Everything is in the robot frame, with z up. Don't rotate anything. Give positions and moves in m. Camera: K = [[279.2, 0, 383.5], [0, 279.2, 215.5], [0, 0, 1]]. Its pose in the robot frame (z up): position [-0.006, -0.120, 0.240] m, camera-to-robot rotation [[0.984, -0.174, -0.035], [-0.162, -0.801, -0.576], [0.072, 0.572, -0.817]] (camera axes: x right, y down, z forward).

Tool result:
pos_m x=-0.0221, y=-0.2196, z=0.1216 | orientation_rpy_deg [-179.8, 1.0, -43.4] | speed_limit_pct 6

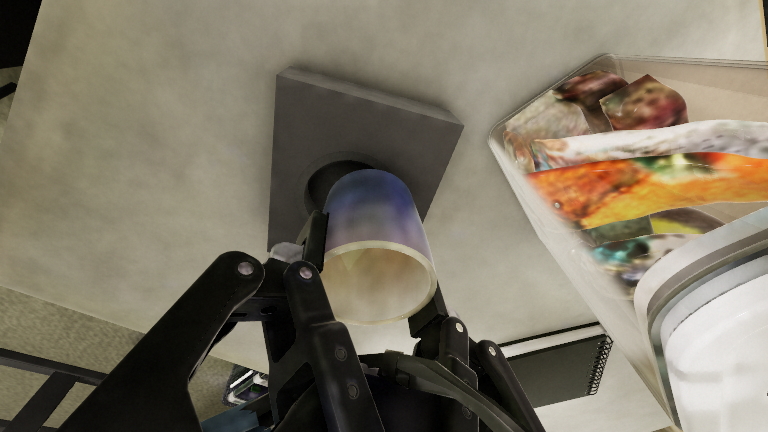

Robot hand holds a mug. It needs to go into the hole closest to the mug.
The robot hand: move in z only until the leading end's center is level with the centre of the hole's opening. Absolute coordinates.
x=-0.0221, y=-0.2196, z=0.1131
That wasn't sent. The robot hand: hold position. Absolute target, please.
x=-0.0221, y=-0.2196, z=0.1216
